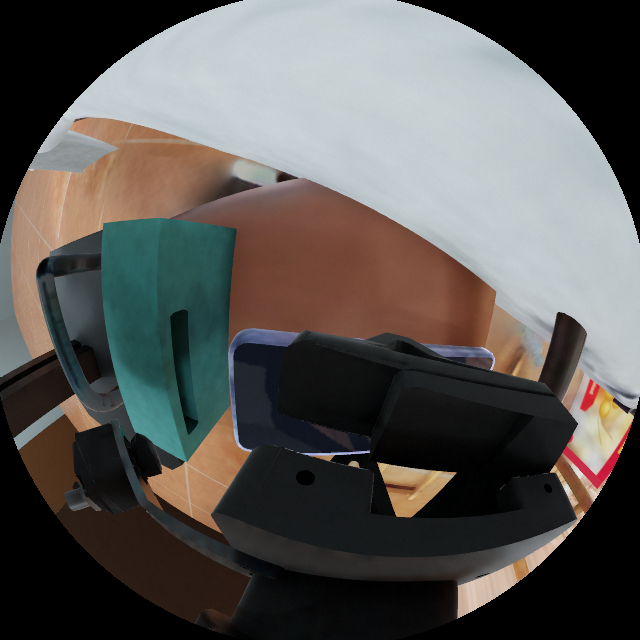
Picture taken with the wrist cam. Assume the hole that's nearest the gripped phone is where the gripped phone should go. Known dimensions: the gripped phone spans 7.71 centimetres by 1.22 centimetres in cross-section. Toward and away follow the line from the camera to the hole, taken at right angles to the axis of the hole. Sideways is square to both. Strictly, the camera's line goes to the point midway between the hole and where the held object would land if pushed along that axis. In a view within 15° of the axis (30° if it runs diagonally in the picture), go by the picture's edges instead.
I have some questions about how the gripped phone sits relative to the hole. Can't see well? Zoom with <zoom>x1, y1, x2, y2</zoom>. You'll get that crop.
<zoom>150, 270, 360, 480</zoom>
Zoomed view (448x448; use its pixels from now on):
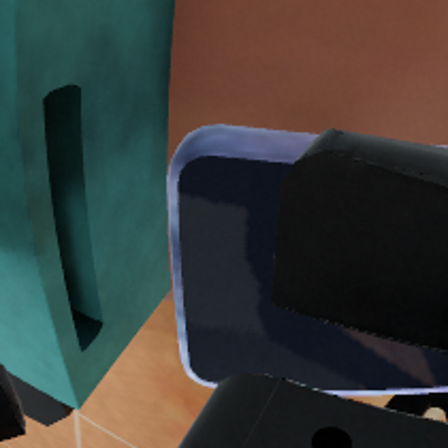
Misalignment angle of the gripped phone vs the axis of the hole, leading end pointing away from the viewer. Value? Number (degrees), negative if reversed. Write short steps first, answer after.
Leading end at (175, 273)
10 mm back along its center line: (216, 278)
If it were straight, that would be at (213, 285)
The difference has a component of 2.3 px away from the viewer
At about 1.22 px/mm, that's 2.3 / 1.22 = 1.9 mm
Its tail end leans asin(1.9 / 10) = 11° that way, so its leading end points toward the viewer
Final answer: -11
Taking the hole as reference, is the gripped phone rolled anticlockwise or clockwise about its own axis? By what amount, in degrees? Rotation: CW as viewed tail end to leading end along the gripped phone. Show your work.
Across its leading end, its midline runs from (170, 148) to (184, 360)
Matched to the hole, that would run from (172, 146) to (183, 364)
So it's rolled about 2° anticlockwise
Final answer: Anticlockwise, 2°
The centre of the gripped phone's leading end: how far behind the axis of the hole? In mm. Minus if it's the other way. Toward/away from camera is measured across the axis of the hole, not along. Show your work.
Leading end at (175, 273), hole at (74, 234)
Gap along the axis ≈ 29.2 mm
Pushed straight in, it lands at (79, 237)
Its miss has a component of 6.2 px away from the viewer
Scale that way ≈ 2.08 px/mm
Offset = 6.2 / 2.08 = 3.0 mm
Final answer: 3.0
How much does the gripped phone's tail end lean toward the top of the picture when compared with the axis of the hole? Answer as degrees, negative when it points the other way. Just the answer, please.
11
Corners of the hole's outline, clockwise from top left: (43, 94), (80, 79), (104, 327), (81, 354)
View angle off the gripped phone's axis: 80°
